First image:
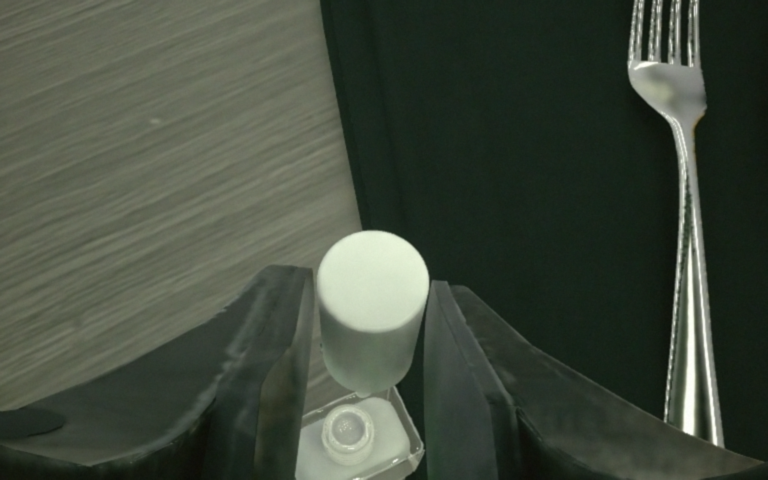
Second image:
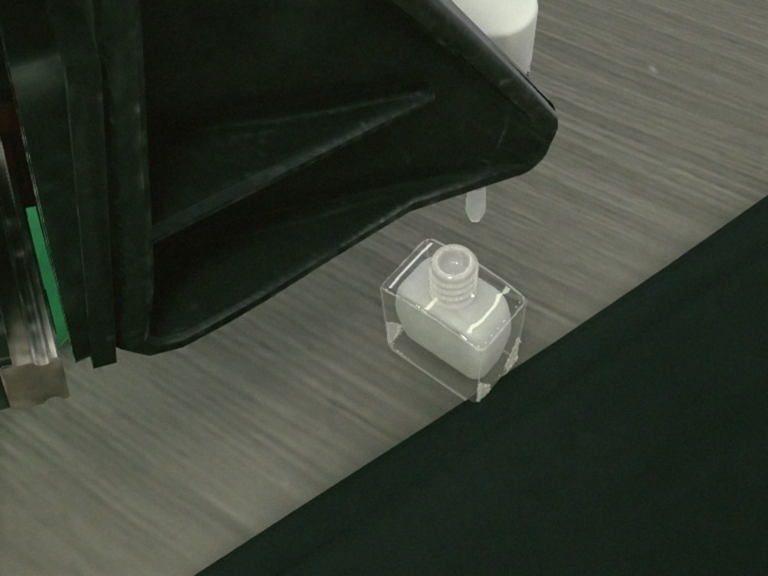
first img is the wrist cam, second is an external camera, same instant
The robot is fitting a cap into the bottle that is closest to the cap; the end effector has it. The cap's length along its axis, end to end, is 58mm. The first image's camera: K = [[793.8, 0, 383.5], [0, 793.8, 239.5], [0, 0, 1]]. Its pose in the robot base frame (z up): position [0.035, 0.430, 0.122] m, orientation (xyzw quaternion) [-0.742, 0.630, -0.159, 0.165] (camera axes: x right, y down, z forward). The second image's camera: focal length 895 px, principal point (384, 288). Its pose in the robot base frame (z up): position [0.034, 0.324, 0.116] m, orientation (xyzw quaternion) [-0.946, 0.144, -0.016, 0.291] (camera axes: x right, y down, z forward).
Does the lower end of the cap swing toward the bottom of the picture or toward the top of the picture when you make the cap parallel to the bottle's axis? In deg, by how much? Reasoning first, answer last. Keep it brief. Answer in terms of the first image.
Lower end at (364, 392)
50 mm back along its center line: (371, 299)
If it were straight, that would be at (367, 300)
The difference has a component of 1.5 px toward the top of the picture
At about 6.26 px/mm, that's 1.5 / 6.26 = 0.2 mm
Its tail end leans asin(0.2 / 50) = 0° that way
Answer: 0°
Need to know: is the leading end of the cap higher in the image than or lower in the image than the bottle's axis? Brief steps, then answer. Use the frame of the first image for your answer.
Lower end at (364, 392), bottle at (348, 428)
Gap along the axis ≈ 18.3 mm
Pushed straight in, it lands at (364, 414)
Its miss has a component of 13.6 px toward the top of the picture
Scale that way ≈ 4.45 px/mm
Offset = 13.6 / 4.45 = 3.1 mm
Answer: Higher
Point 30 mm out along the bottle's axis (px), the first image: (346, 391)
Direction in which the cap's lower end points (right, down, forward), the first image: [-0.04, 0.45, 0.89]
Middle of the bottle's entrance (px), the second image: (453, 260)
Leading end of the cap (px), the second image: (474, 218)
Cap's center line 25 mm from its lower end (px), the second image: (480, 139)
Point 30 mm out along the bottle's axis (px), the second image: (455, 176)
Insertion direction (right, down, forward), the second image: [0.05, 0.56, 0.83]
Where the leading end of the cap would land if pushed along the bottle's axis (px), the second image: (472, 266)
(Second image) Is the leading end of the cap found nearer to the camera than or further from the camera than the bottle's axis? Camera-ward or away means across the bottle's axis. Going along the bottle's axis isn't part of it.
Nearer
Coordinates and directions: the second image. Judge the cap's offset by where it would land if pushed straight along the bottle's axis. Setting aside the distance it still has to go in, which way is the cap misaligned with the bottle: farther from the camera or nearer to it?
Nearer
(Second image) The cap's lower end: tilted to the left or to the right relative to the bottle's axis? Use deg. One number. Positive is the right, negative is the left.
-1
